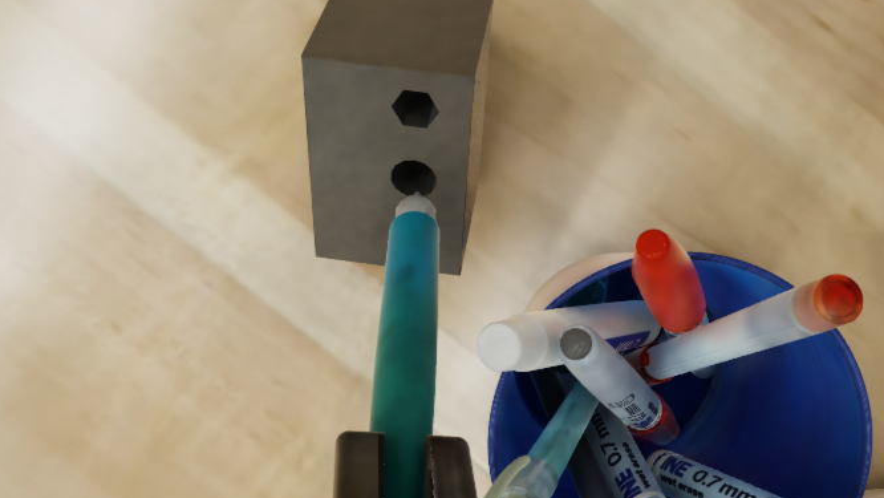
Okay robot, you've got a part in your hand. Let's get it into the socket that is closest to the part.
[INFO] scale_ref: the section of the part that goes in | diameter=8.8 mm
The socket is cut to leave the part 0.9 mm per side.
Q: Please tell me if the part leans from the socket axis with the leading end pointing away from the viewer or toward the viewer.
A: Away
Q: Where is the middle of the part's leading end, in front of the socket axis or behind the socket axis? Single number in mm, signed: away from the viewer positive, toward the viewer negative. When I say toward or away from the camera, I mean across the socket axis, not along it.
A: -1
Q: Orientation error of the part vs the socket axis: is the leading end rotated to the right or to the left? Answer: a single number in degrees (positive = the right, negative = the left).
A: -6
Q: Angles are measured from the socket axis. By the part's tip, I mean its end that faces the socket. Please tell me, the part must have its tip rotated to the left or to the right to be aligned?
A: To the right.
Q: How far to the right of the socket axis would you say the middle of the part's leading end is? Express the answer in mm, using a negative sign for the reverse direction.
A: 2
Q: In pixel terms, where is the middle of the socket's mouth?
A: (413, 179)
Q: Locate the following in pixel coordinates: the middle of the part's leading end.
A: (417, 193)
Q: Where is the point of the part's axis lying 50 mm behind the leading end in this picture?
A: (407, 342)
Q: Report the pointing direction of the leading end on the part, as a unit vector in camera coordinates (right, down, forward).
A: [-0.02, -0.61, 0.79]
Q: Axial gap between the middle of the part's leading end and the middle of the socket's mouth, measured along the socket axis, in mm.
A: 5 mm
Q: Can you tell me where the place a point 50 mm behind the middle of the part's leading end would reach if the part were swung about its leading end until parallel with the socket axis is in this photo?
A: (372, 360)
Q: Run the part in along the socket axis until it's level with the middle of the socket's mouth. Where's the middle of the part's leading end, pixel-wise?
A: (421, 179)
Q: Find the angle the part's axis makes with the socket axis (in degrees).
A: 10°
